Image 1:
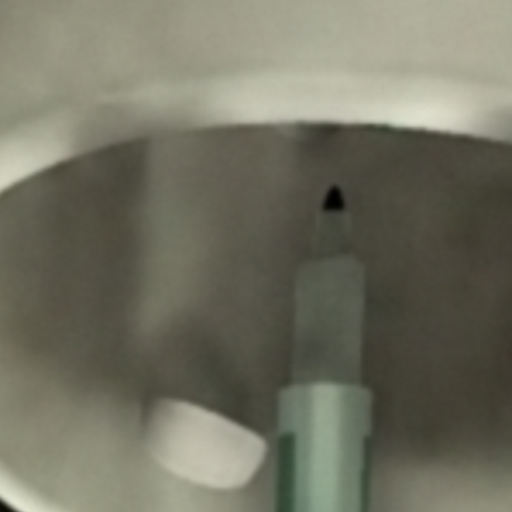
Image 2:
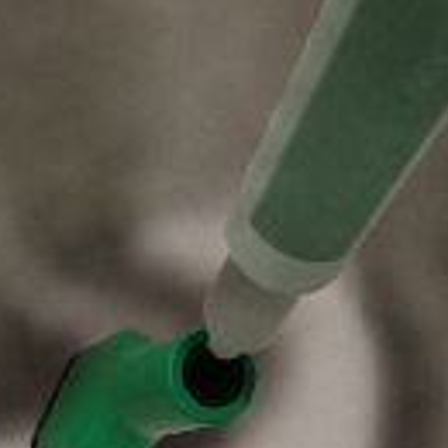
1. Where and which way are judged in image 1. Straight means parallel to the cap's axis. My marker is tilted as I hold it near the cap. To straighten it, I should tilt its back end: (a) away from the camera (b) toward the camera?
a

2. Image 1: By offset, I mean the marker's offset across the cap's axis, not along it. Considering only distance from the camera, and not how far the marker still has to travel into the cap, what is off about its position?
It is too close to the camera

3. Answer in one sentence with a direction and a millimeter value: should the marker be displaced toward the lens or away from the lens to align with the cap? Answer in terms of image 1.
It should be displaced 2.9 mm away from the lens.

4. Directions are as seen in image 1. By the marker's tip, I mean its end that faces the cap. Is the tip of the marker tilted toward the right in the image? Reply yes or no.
no
